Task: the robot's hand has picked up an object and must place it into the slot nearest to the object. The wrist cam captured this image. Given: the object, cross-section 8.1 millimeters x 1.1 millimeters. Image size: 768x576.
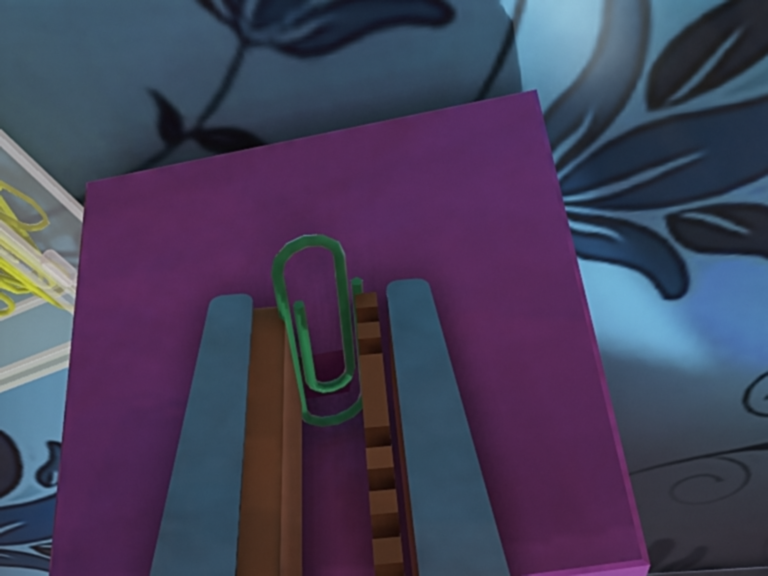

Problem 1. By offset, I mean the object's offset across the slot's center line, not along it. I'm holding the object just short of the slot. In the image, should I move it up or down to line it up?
up
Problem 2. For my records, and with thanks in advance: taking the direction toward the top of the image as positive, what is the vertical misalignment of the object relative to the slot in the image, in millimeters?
-6.1 mm
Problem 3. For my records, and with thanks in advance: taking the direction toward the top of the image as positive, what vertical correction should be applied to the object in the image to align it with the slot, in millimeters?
+6.1 mm
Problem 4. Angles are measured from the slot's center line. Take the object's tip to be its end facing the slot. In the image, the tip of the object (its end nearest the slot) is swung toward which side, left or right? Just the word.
left
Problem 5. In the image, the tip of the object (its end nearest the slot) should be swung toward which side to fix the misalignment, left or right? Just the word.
right
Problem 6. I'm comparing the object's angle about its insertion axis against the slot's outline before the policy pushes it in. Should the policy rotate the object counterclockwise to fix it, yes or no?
No.
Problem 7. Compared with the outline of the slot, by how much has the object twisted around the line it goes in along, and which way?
Anticlockwise, 15°.
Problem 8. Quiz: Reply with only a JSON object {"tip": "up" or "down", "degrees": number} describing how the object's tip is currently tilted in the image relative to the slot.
{"tip": "down", "degrees": 13}
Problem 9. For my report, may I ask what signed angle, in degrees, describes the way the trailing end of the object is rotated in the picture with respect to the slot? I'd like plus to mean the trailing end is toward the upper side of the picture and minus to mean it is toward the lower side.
+13°
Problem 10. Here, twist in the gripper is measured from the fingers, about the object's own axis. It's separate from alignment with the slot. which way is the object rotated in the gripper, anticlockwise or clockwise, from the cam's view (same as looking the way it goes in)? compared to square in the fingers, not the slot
anticlockwise
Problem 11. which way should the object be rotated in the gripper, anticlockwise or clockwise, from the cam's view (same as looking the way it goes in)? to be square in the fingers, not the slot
clockwise
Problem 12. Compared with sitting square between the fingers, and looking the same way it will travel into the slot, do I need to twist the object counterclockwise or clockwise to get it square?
clockwise
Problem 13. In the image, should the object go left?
Yes
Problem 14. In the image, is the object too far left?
No
